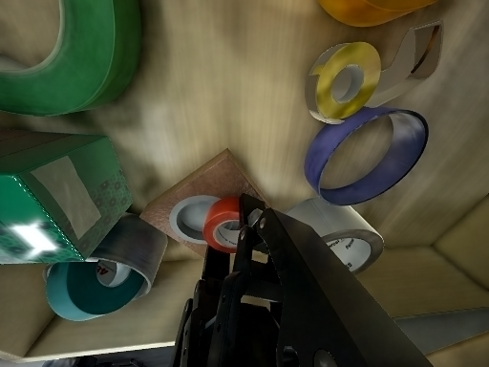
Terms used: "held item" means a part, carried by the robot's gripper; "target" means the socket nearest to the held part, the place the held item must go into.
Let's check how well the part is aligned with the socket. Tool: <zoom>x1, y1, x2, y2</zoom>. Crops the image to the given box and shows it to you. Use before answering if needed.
<zoom>100, 80, 320, 300</zoom>
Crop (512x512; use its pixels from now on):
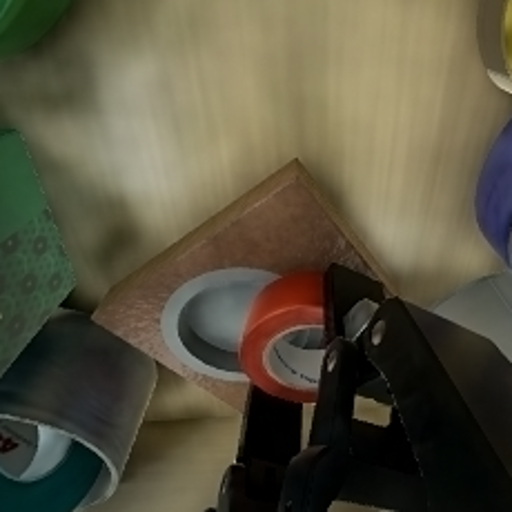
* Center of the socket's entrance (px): (245, 331)
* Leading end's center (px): (314, 322)
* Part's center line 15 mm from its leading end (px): (313, 351)
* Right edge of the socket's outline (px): (309, 331)
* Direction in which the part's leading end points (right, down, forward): [-0.03, -0.53, 0.85]
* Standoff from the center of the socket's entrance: 4.8 mm
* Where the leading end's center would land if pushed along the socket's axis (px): (313, 314)
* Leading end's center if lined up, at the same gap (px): (244, 340)
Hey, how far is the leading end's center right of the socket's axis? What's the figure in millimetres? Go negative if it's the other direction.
28.3
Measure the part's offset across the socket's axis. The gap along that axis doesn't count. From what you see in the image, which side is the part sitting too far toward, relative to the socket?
The right
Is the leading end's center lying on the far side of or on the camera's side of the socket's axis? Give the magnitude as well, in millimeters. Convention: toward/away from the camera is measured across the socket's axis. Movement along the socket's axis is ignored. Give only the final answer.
Camera's side, 10.2 mm
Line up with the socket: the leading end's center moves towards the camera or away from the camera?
Away
